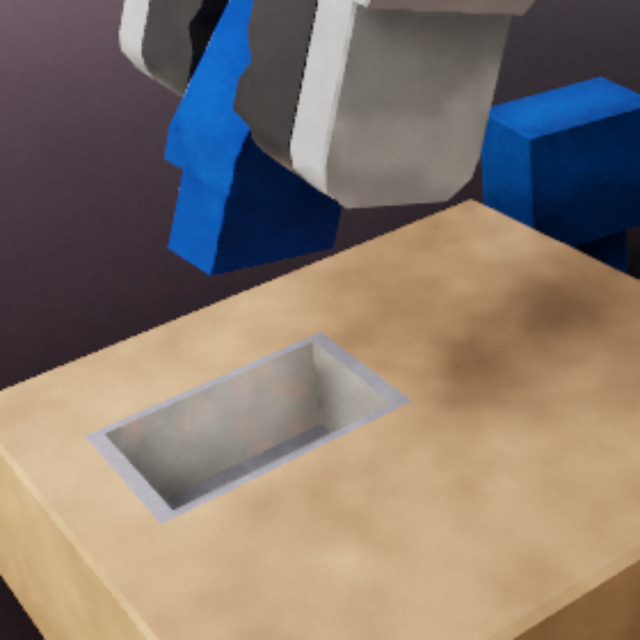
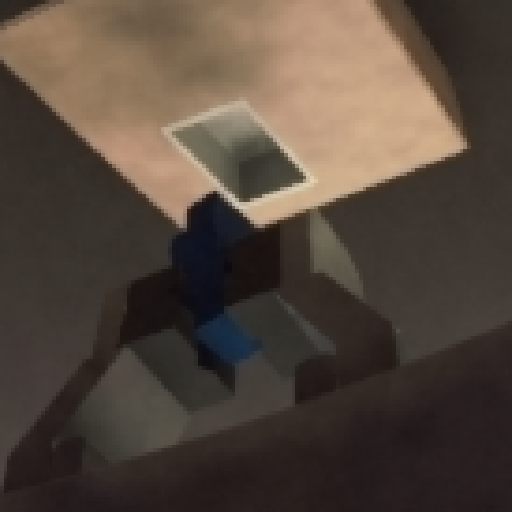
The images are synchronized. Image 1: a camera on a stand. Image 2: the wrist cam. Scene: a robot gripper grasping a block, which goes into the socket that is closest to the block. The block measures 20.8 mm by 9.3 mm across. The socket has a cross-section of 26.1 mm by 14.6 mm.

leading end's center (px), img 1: [253, 248]
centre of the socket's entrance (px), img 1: [249, 418]
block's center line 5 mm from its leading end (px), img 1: [262, 200]
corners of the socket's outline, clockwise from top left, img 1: [101, 434], [313, 341], [397, 401], [173, 510]
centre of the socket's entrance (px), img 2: [241, 157]
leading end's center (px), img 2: [236, 229]
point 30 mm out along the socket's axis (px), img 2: [252, 298]
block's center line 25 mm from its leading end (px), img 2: [233, 332]
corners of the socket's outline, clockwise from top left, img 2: [169, 132], [241, 104], [309, 179], [242, 204]
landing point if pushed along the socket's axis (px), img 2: [231, 150]
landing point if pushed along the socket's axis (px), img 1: [269, 404]

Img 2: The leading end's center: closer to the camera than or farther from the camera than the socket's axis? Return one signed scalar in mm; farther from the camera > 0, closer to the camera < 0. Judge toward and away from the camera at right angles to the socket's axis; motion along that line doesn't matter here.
-2.2

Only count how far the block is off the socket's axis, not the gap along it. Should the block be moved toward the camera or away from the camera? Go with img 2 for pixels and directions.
away from the camera

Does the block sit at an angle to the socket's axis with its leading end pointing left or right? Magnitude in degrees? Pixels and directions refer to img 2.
right, 3°

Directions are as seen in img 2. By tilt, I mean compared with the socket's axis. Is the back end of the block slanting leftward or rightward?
It slants leftward.

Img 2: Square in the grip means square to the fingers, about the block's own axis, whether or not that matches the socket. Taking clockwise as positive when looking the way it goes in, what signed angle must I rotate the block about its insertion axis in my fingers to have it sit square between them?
12°

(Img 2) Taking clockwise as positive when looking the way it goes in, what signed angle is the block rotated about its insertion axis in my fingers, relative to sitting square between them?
-12°

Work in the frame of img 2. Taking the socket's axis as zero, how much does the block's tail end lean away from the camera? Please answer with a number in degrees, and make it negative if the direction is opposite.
-17

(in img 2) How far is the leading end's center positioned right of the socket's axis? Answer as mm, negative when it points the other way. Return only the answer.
-1.8

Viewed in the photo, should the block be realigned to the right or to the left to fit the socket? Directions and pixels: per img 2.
Right

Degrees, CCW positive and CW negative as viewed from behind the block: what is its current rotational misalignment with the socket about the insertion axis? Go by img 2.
12°

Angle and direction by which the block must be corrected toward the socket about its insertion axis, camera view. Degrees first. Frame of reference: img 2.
12° clockwise
